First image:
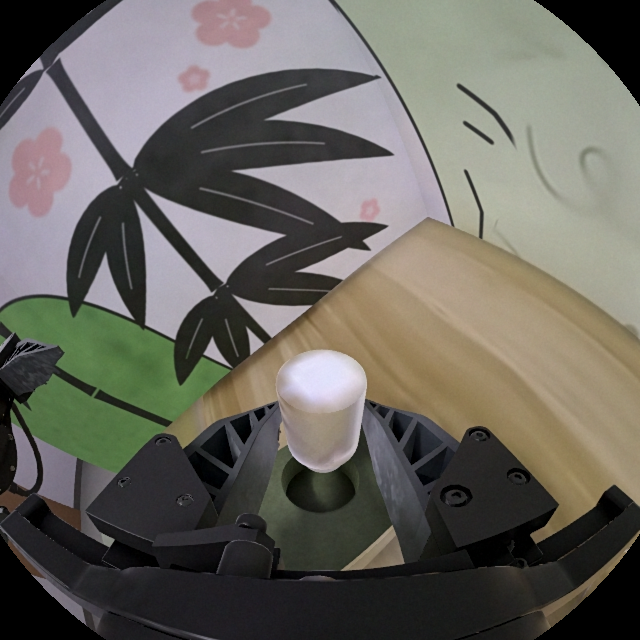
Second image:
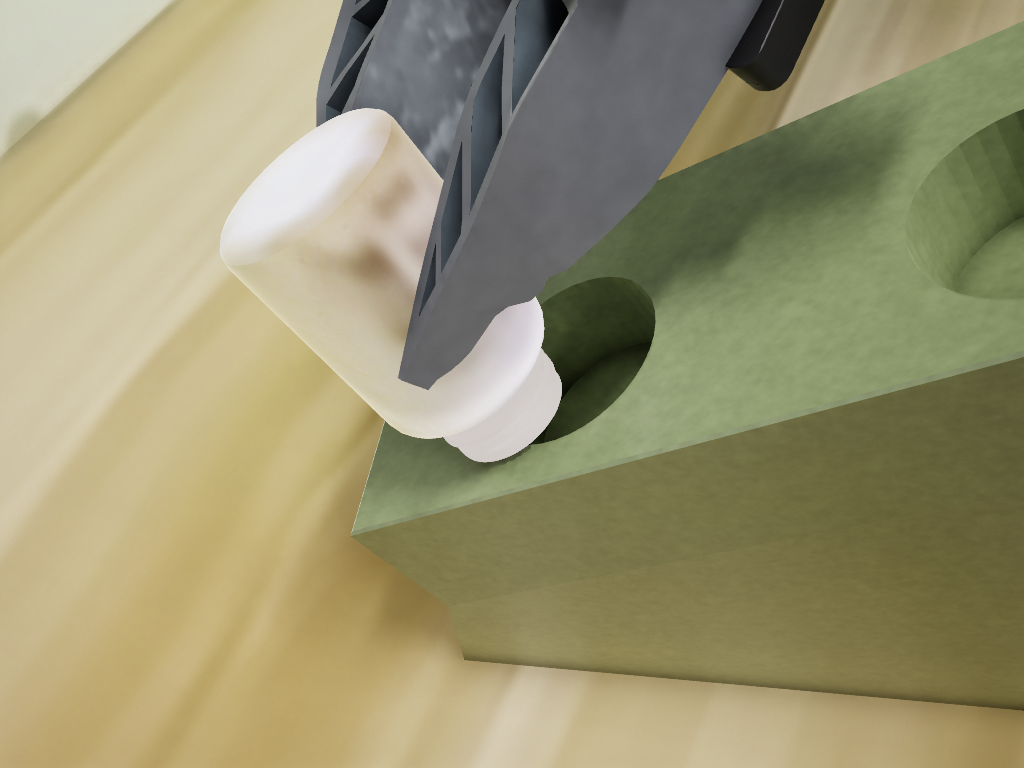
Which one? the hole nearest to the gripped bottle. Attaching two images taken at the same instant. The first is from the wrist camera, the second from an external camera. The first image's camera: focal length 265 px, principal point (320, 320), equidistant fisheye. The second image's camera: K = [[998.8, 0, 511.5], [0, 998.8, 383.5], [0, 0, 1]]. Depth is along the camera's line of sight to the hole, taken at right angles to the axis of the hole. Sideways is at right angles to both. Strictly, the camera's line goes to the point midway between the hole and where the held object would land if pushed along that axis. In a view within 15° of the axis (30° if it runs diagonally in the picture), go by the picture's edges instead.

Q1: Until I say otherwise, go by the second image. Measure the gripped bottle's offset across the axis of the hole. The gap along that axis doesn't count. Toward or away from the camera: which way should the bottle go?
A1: Away from the camera

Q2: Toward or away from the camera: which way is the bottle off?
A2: Toward the camera

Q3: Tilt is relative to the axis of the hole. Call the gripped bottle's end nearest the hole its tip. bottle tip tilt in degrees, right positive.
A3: -3

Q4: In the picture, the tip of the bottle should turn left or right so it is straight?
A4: right

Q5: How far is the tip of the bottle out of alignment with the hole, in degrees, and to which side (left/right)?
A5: 3 degrees, left

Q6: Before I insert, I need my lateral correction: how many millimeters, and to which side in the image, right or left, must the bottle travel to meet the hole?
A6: 14 mm, right

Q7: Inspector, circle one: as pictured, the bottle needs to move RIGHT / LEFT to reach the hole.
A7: Right
